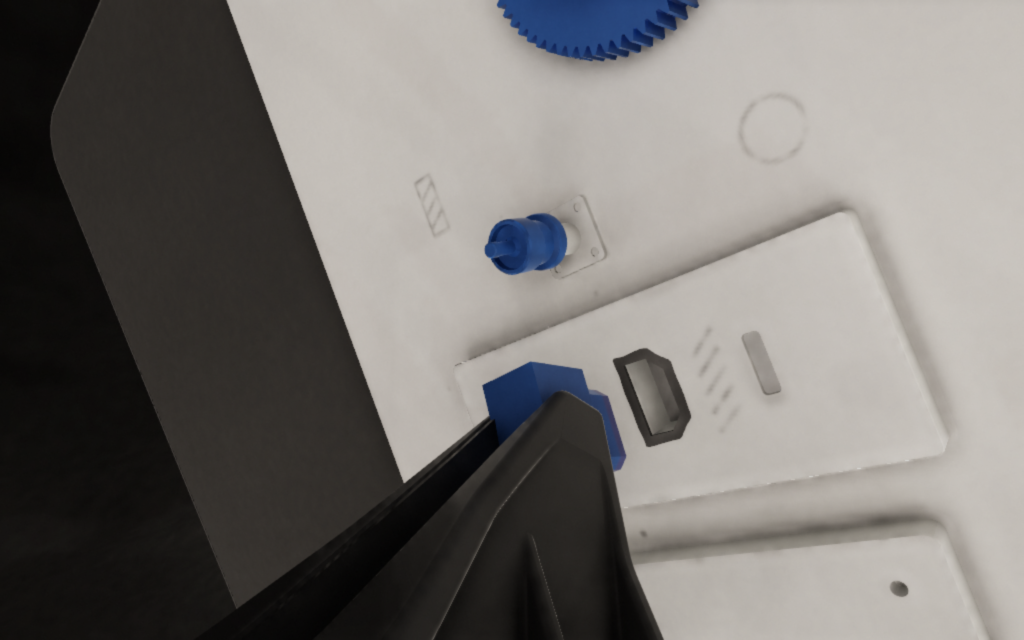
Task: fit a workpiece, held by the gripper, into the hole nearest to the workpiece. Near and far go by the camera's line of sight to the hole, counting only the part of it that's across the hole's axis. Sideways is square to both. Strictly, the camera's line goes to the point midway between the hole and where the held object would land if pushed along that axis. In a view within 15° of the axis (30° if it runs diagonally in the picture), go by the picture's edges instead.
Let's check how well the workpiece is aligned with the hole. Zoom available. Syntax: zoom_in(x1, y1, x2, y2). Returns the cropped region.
zoom_in(530, 280, 750, 500)
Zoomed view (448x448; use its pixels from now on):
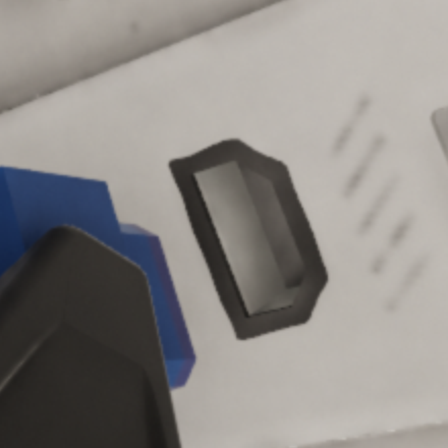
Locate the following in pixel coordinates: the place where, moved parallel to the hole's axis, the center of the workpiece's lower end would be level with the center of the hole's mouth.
x=280, y=225
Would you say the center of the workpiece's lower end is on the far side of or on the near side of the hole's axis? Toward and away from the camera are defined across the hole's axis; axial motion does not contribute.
Near side
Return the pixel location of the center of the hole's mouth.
x=252, y=236
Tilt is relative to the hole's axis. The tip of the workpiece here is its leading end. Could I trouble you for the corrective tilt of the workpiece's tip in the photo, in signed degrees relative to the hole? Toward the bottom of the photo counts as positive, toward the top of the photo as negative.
-16.4°
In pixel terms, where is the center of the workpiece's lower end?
x=145, y=309
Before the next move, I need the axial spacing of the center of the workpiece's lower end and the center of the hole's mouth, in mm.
32 mm
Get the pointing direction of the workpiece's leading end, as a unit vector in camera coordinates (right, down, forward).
[0.62, 0.14, 0.77]
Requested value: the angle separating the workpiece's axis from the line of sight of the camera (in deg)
31.3°
